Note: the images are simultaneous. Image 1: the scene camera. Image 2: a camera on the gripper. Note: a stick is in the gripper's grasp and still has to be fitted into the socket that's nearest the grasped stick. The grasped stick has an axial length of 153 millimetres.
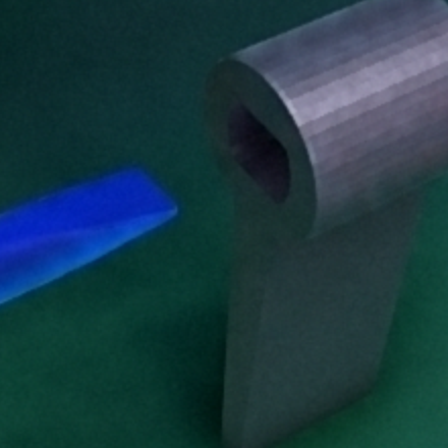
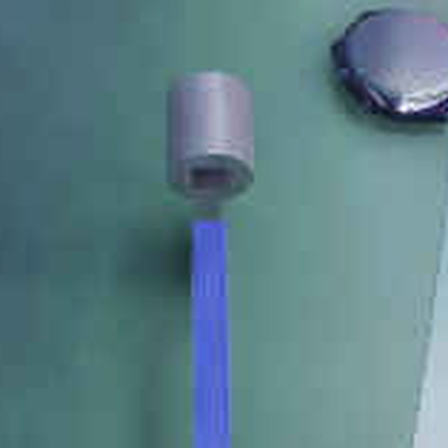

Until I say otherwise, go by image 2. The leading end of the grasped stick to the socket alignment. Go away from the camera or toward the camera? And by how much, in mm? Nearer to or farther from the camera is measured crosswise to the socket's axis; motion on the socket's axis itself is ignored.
0 mm
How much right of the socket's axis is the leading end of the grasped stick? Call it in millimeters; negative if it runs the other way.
-1
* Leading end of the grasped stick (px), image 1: (158, 189)
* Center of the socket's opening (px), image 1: (258, 153)
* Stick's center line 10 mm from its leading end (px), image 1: (80, 224)
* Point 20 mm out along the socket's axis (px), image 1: (108, 219)
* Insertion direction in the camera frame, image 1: [0.78, -0.45, 0.44]
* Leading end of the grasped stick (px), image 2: (208, 221)
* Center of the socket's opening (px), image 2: (210, 178)
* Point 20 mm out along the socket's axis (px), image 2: (211, 246)
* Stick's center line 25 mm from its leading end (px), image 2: (210, 312)
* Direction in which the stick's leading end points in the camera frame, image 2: [0.00, -0.91, 0.42]
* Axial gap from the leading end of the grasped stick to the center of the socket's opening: 13 mm
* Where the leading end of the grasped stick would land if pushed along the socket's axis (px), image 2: (207, 177)
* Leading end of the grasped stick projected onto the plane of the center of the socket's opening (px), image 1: (255, 147)
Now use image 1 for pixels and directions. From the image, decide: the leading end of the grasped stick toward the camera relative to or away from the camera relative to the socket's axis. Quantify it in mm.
0 mm
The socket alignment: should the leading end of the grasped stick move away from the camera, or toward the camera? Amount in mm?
0 mm
